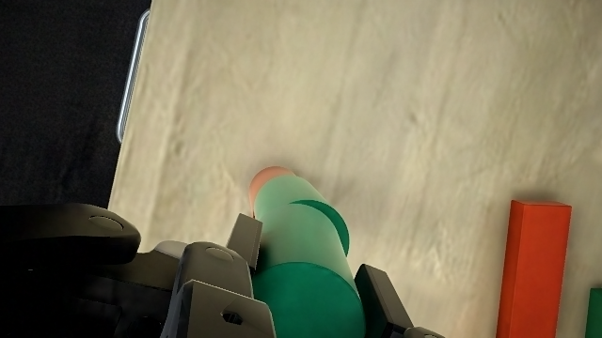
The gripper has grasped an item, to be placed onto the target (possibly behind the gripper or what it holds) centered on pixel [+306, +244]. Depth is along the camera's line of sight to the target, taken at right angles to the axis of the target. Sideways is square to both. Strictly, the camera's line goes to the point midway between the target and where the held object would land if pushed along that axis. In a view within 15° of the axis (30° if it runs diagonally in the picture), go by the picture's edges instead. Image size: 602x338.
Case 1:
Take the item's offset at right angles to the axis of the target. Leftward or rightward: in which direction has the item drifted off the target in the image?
Leftward
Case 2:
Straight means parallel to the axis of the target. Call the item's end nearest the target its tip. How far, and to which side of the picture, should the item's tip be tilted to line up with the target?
6° to the left
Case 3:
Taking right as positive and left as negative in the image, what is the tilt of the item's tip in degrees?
6°
